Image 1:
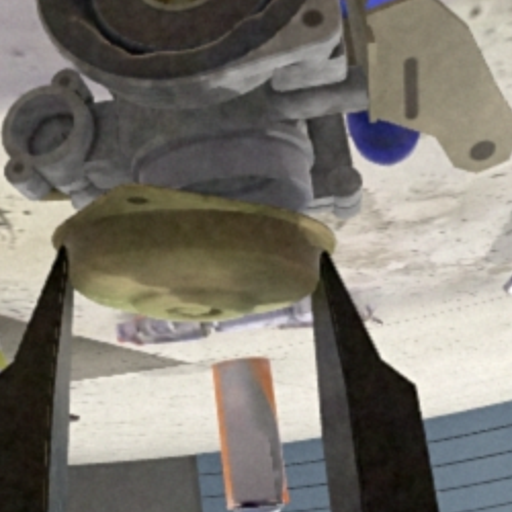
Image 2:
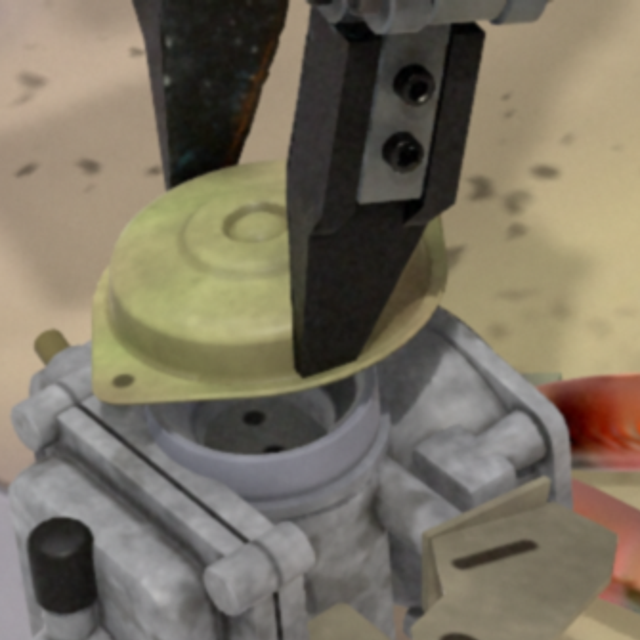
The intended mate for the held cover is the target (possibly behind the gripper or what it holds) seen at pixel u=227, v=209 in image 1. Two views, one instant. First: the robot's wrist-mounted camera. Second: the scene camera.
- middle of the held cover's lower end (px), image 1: [194, 247]
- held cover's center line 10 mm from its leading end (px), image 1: [193, 300]
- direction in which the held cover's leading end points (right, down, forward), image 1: [-0.02, -0.90, 0.44]
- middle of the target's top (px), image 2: [260, 381]
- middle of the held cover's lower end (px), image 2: [269, 289]
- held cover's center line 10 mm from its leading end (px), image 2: [259, 233]
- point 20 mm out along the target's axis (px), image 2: [249, 276]
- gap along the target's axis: 9.5 mm
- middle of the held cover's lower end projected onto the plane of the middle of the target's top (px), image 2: [274, 339]
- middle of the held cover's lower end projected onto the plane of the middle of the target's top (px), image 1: [189, 200]
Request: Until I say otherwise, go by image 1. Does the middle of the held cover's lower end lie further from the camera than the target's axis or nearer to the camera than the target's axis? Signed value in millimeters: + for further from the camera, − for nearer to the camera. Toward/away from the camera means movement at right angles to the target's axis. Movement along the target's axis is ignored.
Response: -6.5
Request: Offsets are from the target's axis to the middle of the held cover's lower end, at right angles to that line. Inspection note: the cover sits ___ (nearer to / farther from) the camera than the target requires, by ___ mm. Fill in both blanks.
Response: Nearer to, 6.5 mm
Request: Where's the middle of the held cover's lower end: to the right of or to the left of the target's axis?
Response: left
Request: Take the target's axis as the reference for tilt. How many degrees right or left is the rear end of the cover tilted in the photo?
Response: 5.6° left.
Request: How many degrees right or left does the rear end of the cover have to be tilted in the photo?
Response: 5.6° right.
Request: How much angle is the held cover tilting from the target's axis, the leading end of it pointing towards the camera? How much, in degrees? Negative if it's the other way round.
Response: 1.3
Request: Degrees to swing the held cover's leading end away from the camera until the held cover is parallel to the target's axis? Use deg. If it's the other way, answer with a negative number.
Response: 1.3
